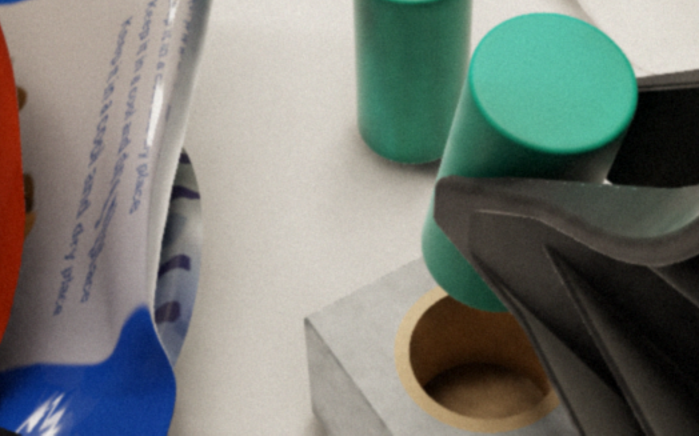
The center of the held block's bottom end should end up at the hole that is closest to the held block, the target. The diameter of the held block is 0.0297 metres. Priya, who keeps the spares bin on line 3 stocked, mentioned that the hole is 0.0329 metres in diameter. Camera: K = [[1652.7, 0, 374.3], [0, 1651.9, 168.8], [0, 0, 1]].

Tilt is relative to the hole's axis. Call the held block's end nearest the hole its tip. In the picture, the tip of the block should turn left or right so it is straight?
right

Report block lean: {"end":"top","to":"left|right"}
{"end":"top","to":"right"}

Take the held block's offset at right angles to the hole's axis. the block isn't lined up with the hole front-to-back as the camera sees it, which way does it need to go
forward, toward the camera

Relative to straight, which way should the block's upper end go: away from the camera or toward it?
Its upper end should go away from the camera.

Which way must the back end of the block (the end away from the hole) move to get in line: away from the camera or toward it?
Away from the camera
